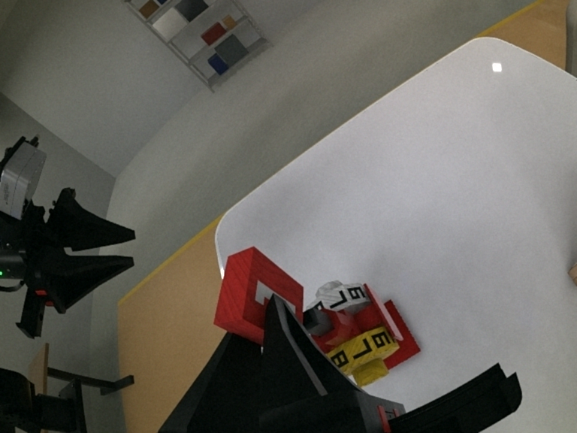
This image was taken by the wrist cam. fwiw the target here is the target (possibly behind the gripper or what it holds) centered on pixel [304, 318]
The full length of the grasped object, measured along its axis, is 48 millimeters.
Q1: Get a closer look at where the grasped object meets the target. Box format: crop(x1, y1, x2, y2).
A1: crop(200, 250, 320, 370)
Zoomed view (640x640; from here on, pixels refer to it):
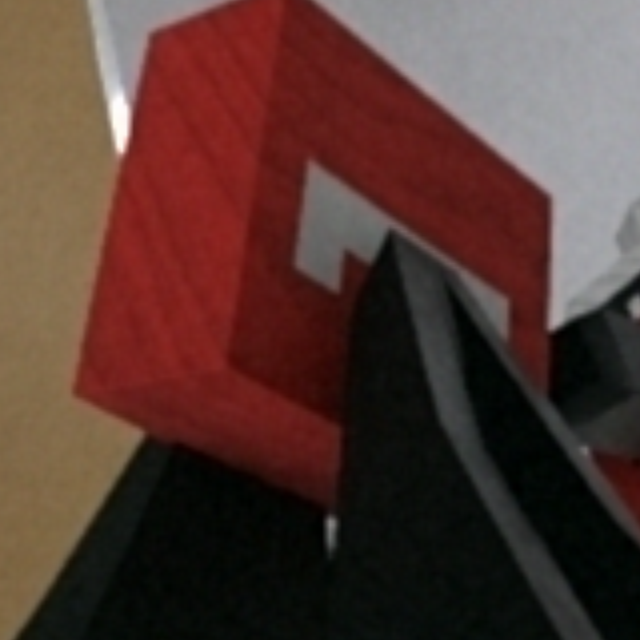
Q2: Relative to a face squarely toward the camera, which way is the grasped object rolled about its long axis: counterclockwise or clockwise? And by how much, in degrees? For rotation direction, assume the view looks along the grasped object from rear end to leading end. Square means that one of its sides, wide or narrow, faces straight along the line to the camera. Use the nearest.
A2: 36° counterclockwise
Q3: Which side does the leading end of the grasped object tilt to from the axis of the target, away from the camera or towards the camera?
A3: towards
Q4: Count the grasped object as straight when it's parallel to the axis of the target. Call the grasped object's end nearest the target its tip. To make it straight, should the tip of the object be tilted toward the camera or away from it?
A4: The tip should be tilted 7° away from the camera.
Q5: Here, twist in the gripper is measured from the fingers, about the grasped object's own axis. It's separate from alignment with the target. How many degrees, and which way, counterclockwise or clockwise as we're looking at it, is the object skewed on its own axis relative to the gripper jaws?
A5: 15 degrees clockwise
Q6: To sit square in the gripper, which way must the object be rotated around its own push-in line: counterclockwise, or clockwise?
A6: It must be rotated counterclockwise, by 15 degrees.
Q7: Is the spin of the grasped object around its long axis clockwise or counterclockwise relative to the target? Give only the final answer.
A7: clockwise
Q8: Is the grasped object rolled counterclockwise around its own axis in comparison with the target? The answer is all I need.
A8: no
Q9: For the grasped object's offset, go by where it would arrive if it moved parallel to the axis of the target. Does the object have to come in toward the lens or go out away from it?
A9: in
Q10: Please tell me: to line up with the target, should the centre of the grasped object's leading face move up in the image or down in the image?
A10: up
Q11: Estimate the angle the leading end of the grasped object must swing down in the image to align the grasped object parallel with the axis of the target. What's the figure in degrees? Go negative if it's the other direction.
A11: -9
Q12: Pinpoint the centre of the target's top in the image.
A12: (558, 365)
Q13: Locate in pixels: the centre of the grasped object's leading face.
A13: (477, 369)
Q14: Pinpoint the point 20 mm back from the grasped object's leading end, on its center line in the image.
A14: (368, 301)
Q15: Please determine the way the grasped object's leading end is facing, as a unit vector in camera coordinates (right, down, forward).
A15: [0.56, 0.60, 0.57]
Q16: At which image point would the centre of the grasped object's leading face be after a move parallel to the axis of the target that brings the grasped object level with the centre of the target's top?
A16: (506, 378)
